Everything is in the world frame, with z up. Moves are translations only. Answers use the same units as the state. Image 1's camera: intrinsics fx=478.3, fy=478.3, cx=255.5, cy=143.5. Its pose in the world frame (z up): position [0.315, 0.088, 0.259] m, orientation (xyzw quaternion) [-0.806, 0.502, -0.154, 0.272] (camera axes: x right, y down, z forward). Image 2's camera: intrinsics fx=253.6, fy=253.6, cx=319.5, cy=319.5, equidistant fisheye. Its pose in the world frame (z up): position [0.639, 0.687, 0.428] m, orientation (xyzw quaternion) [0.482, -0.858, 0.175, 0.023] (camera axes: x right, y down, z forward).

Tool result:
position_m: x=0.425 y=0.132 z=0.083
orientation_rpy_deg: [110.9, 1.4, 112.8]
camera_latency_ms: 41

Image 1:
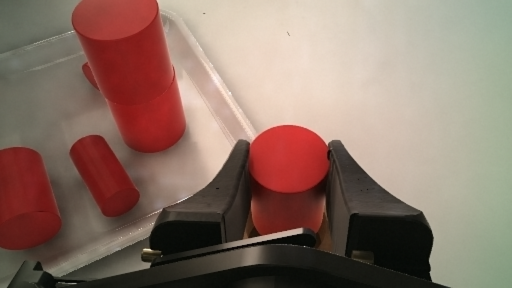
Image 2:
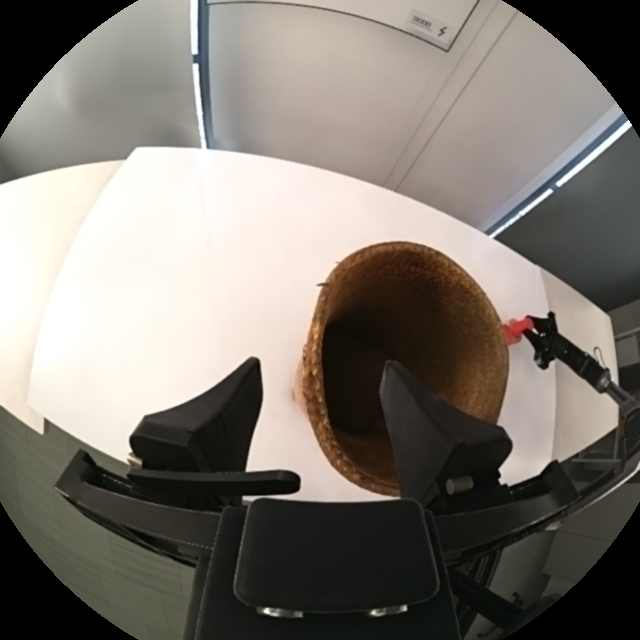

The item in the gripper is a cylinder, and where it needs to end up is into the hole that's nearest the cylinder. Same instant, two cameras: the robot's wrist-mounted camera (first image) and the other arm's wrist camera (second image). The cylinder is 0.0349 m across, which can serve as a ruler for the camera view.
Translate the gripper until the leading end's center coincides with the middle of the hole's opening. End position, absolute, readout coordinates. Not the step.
x=0.421 y=0.131 z=0.081
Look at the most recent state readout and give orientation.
[110.9, 1.4, 112.8]
